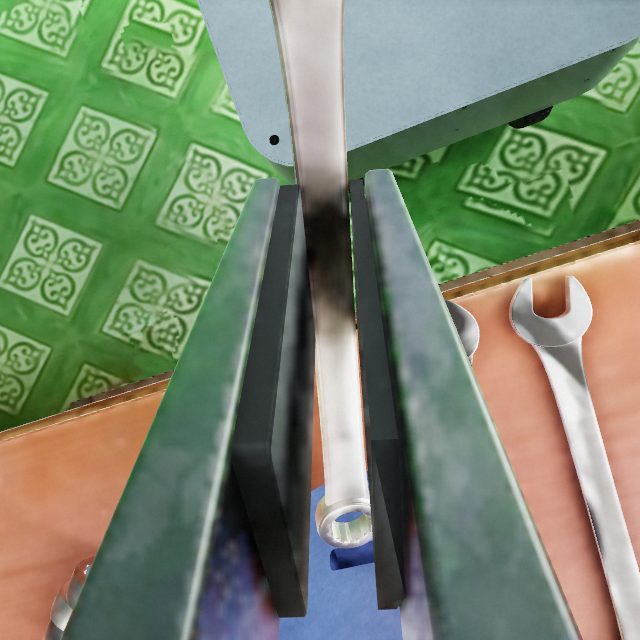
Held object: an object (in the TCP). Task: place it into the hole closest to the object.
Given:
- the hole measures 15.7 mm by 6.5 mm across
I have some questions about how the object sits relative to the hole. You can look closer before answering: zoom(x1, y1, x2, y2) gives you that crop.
zoom(140, 330, 450, 640)
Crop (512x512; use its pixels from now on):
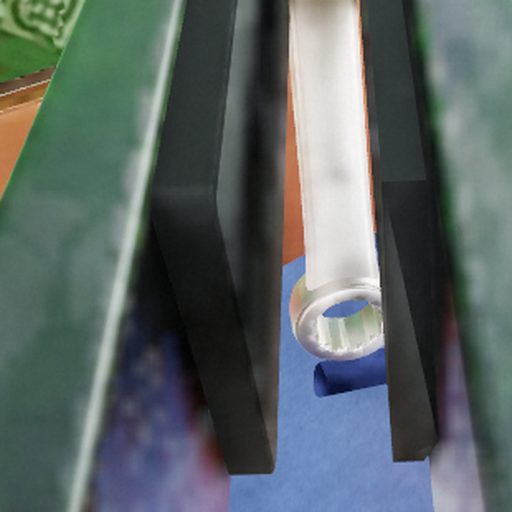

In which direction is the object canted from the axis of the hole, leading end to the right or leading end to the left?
left

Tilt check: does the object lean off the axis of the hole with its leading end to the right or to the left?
left

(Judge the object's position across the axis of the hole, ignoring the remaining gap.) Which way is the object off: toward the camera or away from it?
Toward the camera, 3.9 mm.

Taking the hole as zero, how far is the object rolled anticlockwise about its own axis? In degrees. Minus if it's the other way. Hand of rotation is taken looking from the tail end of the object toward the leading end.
9

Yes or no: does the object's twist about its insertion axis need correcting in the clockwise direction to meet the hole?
Yes

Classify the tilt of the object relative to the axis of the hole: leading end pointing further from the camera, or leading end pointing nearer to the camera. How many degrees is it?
further, 8 deg

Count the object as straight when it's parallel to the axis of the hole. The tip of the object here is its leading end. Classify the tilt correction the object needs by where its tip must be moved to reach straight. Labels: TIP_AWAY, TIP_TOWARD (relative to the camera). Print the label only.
TIP_TOWARD
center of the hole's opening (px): (363, 370)
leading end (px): (348, 346)
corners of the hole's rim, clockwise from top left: (313, 363), (412, 341), (417, 377), (313, 399)

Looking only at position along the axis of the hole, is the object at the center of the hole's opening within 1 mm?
no
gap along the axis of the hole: 9.3 mm
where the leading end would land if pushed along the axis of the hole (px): (366, 392)
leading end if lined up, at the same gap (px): (345, 325)
